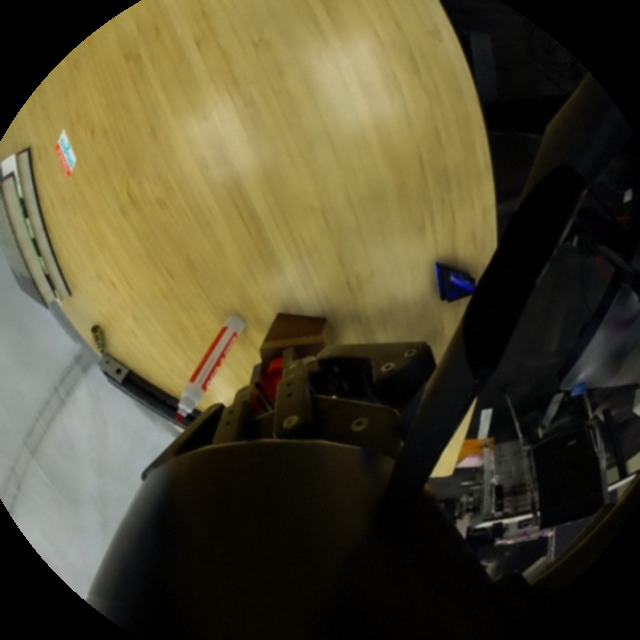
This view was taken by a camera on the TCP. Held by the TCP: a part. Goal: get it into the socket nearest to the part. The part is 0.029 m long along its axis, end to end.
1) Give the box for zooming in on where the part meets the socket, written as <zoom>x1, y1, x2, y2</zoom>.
<zoom>230, 320, 330, 420</zoom>
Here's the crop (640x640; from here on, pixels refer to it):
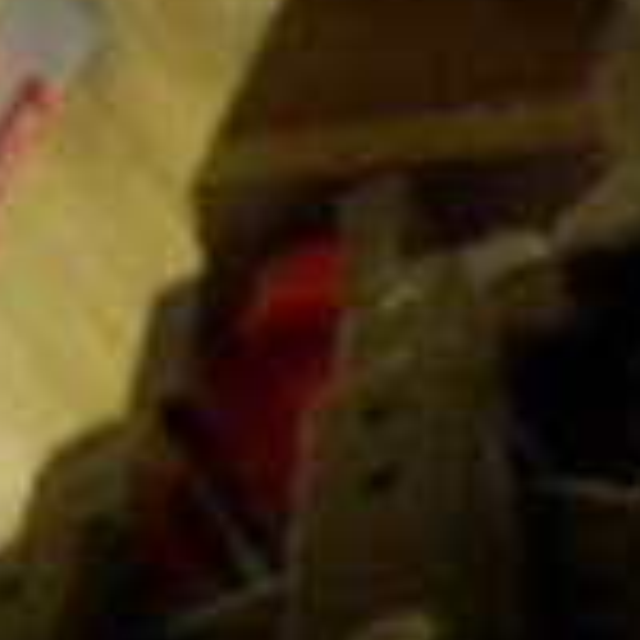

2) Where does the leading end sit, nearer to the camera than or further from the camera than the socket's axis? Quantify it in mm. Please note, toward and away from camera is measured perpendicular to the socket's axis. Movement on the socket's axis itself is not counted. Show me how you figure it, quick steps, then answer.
Leading end at [325, 303], socket at [328, 299]
Gap along the axis ≈ 1.2 mm
Pushed straight in, it lands at [325, 299]
Its miss has a component of 1.2 px further from the camera
Scale that way ≈ 8.35 px/mm
Offset = 1.2 / 8.35 = 0.1 mm
So: 0.1 mm further

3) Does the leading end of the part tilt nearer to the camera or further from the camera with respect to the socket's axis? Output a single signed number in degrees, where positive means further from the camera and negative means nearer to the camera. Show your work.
If it were straight, the part would be seen about 21° from end-on
It's seen about 22° from end-on
Its rear end leans 22 - 21 = 1° further from the camera, so its leading end points nearer to the camera
So: -1

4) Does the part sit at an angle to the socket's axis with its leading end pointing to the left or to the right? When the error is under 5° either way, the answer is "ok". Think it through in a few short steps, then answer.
Leading end at [325, 303]
20 mm back along its center line: [326, 377]
If it were straight, that would be at [314, 374]
The difference has a component of 11.8 px to the right
At about 10.1 px/mm, that's 11.8 / 10.1 = 1.2 mm
Its rear end leans asin(1.2 / 20) = 3° that way, so its leading end points to the left
So: ok
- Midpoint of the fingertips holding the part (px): [319, 313]
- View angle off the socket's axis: 21°
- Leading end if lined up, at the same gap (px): [328, 302]
